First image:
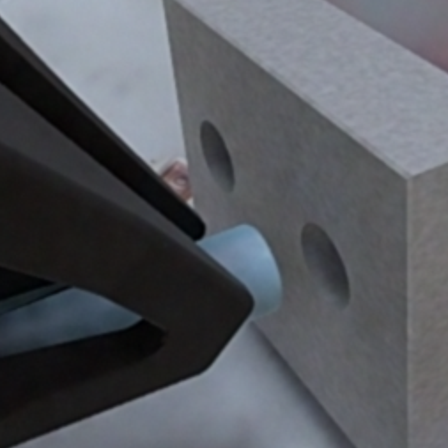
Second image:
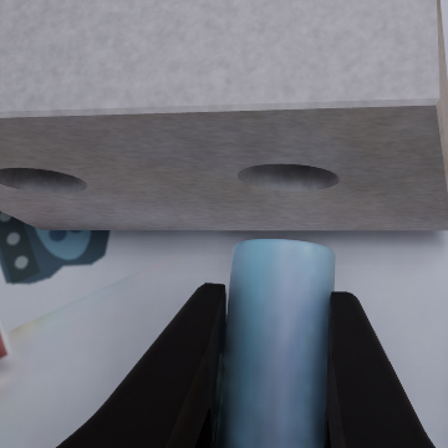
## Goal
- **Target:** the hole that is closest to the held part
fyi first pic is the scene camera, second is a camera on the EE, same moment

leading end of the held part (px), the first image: [262, 266]
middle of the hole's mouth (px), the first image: [324, 266]
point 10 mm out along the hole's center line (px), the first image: [269, 289]
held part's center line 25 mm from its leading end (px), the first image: [106, 327]
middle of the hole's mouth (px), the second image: [288, 178]
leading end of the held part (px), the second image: [284, 248]
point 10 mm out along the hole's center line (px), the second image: [285, 247]
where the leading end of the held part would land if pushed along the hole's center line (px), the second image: [287, 166]
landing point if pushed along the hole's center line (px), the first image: [326, 240]
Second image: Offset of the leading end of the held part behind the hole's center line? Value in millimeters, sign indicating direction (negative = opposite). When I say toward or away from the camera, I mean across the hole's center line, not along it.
-6.0
